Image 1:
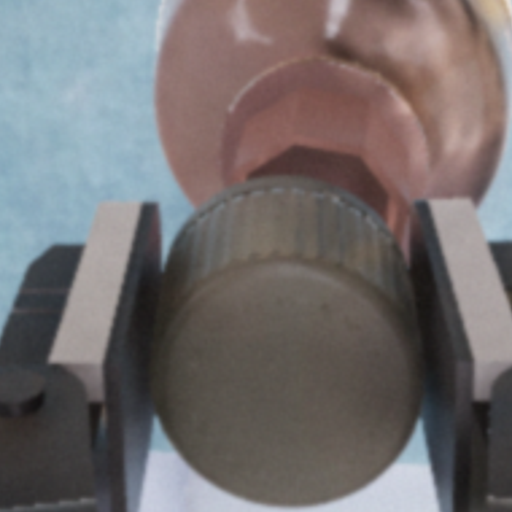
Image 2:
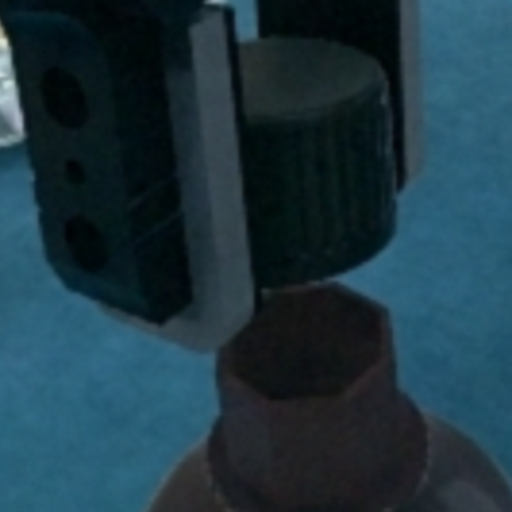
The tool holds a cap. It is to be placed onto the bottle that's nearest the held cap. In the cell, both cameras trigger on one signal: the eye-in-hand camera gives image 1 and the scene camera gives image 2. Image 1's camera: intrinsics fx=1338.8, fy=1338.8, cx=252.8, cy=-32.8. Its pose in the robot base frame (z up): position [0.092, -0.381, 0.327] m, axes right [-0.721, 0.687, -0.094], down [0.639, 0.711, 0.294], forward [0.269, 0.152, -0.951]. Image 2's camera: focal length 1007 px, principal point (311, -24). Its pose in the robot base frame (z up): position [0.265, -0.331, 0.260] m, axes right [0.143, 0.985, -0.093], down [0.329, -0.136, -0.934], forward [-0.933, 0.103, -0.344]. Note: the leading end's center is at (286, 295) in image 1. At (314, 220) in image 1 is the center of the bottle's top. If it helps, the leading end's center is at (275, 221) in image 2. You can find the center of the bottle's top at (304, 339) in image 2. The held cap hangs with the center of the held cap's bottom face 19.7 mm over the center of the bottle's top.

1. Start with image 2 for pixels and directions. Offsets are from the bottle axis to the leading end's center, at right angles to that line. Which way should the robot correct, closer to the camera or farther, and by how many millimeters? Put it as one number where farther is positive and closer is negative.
+1 mm
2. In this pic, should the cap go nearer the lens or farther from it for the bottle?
Farther
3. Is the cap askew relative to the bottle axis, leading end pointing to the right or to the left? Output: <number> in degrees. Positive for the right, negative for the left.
-1.3
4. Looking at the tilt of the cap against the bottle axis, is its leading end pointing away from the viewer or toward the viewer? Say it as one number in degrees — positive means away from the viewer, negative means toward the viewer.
-4.4
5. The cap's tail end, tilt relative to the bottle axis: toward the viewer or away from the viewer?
away
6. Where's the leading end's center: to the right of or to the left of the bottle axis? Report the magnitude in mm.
left, 2 mm
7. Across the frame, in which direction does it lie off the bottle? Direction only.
left
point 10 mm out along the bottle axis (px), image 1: (310, 258)
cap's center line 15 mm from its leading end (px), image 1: (287, 365)
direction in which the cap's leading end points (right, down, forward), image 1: [0.02, -0.26, 0.96]
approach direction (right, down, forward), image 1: [0.09, -0.29, 0.95]
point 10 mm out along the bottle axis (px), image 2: (296, 277)
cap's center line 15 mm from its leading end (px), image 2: (264, 111)
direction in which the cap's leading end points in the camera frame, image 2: [0.08, 0.96, 0.27]
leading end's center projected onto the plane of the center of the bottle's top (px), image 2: (291, 348)
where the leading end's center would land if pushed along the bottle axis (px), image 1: (297, 216)
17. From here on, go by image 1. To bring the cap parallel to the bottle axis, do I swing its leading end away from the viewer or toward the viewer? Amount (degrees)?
toward, 2.3°
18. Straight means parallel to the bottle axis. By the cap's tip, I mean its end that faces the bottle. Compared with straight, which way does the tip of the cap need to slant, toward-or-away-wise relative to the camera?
Toward the camera
